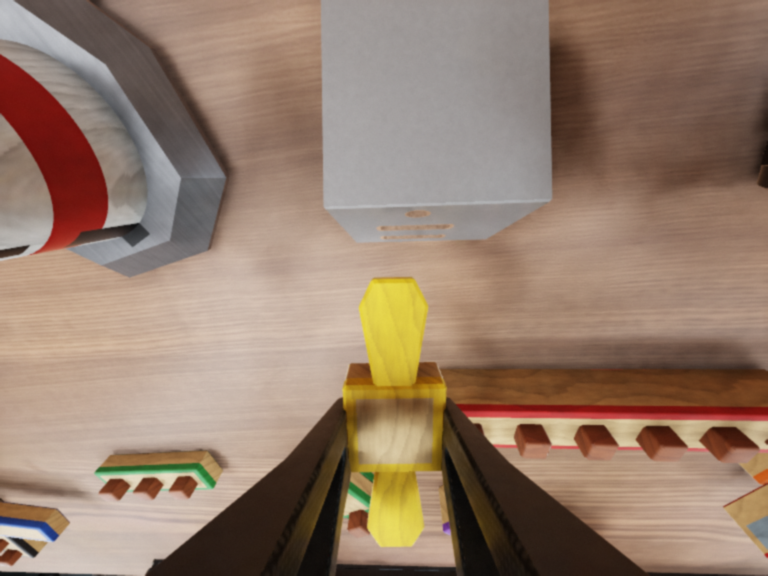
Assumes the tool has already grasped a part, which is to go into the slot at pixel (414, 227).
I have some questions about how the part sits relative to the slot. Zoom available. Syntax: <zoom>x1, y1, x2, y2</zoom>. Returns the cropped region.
<zoom>180, 166, 590, 576</zoom>
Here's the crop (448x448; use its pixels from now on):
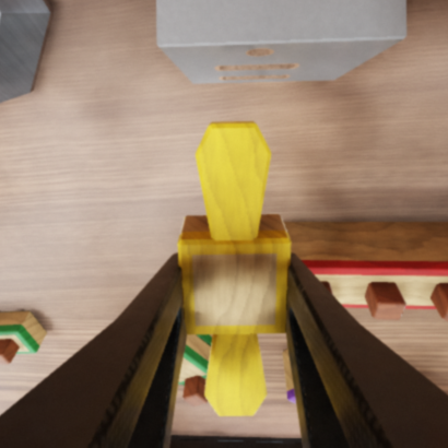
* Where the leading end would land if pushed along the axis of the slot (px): [231, 63]
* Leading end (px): [232, 122]
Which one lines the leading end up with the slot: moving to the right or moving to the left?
Right
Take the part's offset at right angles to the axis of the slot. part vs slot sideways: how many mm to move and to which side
6.6 mm, right
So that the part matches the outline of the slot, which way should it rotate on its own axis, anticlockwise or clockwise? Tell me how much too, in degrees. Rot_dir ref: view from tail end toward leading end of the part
3 deg anticlockwise
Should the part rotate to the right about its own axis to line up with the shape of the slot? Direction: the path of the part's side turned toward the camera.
No
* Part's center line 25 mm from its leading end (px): [233, 210]
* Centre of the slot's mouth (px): [256, 67]
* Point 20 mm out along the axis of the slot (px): [257, 139]
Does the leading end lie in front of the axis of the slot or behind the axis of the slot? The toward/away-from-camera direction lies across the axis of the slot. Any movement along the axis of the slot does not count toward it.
In front
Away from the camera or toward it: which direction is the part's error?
Toward the camera.
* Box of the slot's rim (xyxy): [219, 63, 295, 70]
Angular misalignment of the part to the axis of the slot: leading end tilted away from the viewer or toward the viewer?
Toward
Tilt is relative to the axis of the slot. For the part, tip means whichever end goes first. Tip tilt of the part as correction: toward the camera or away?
As correction, the tip should be tilted 13° away from the camera.
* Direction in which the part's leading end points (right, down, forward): [-0.02, -0.98, -0.21]
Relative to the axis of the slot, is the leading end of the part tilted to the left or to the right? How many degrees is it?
1 deg right
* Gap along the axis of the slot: 15.4 mm
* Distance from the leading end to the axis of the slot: 8.5 mm
